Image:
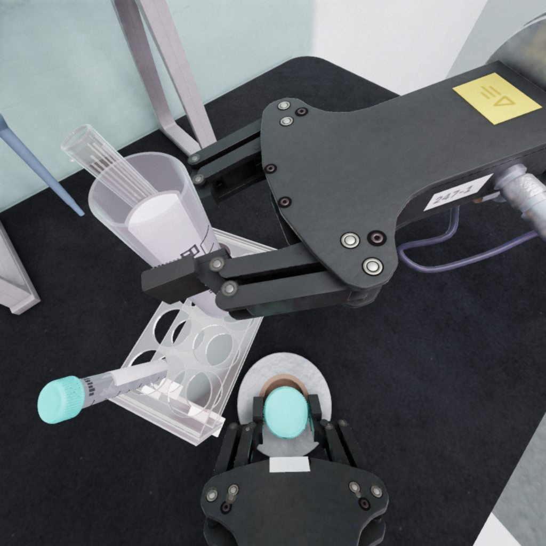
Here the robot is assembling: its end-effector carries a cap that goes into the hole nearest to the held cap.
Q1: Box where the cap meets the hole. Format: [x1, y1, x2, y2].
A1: [230, 360, 350, 480]
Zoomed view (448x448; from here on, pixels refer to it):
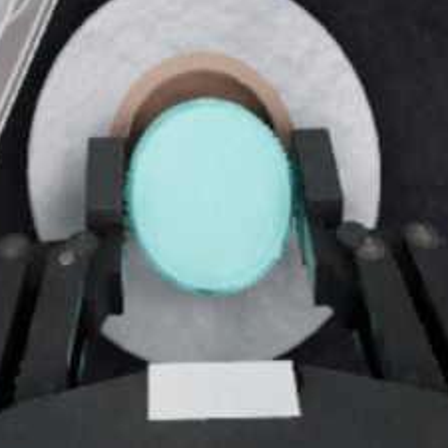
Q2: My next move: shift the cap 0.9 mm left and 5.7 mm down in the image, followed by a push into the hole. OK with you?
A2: No. That move goes the wrong way. Shift the cap 0.9 mm left and 5.7 mm up in the image. Then slide it straight in.
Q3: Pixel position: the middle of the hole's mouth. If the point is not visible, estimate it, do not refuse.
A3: (203, 155)
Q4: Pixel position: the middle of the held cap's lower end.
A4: (208, 189)
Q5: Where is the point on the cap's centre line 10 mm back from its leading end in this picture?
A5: (210, 193)
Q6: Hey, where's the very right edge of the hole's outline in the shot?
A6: (282, 155)
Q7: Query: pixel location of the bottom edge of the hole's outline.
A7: (204, 249)
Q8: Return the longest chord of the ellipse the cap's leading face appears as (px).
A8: 190 px
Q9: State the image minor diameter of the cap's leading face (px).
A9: 164 px
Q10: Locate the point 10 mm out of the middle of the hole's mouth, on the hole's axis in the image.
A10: (204, 159)
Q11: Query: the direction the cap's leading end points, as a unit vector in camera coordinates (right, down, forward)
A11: [0.01, 0.45, 0.89]
